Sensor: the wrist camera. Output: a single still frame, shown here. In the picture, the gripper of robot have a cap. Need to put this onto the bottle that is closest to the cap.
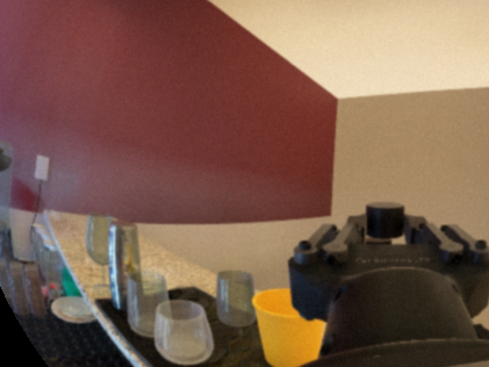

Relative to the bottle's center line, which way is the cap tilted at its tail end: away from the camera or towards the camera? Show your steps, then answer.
If it were straight, the cap would be seen about 82° from end-on
It's seen about 74° from end-on
Its tail end leans 82 - 74 = 8° towards the camera, so its lower end points away from the camera
Answer: Towards

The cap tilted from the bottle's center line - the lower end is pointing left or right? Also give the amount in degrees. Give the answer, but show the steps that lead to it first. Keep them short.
Lower end at [384, 233]
20 mm back along its center line: [385, 209]
If it were straight, that would be at [385, 209]
The difference has a component of 0.2 px left
At about 1.25 px/mm, that's 0.2 / 1.25 = 0.2 mm
Its tail end leans asin(0.2 / 20) = 1° that way, so its lower end points right
Answer: 1 degree right
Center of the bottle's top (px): [375, 239]
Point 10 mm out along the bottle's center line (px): [375, 227]
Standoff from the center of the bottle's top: 6.0 mm
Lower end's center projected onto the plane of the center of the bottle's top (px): [384, 240]
